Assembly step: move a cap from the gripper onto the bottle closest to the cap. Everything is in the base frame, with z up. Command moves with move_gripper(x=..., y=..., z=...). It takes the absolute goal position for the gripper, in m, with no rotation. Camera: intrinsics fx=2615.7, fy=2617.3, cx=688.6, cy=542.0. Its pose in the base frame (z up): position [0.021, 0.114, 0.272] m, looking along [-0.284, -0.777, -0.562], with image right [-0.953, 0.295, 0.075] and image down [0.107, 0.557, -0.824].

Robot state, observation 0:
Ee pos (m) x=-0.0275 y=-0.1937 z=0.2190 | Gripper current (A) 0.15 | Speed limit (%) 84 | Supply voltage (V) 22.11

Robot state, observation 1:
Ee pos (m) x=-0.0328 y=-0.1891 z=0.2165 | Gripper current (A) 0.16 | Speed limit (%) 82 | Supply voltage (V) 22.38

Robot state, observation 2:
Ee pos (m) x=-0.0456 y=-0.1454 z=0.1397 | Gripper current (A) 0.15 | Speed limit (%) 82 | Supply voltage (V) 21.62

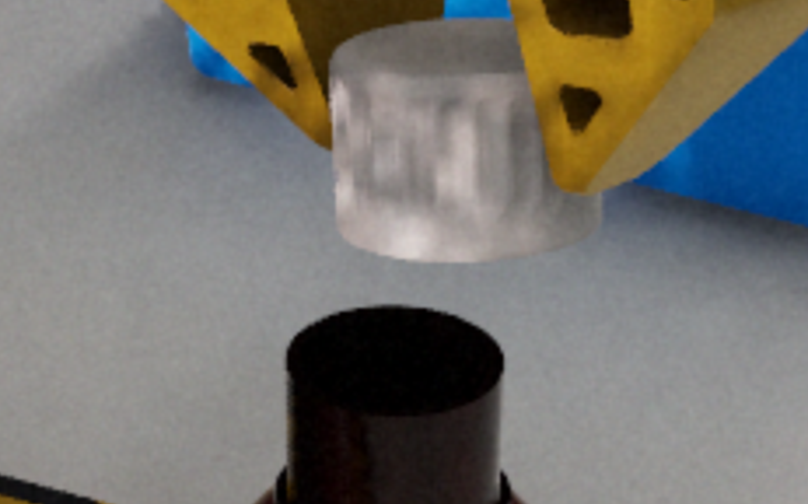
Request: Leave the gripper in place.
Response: move_gripper(x=-0.0456, y=-0.1454, z=0.1397)
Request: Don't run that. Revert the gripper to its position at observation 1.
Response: move_gripper(x=-0.0328, y=-0.1891, z=0.2165)
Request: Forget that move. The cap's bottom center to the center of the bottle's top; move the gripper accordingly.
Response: move_gripper(x=-0.0383, y=-0.1502, z=0.1197)
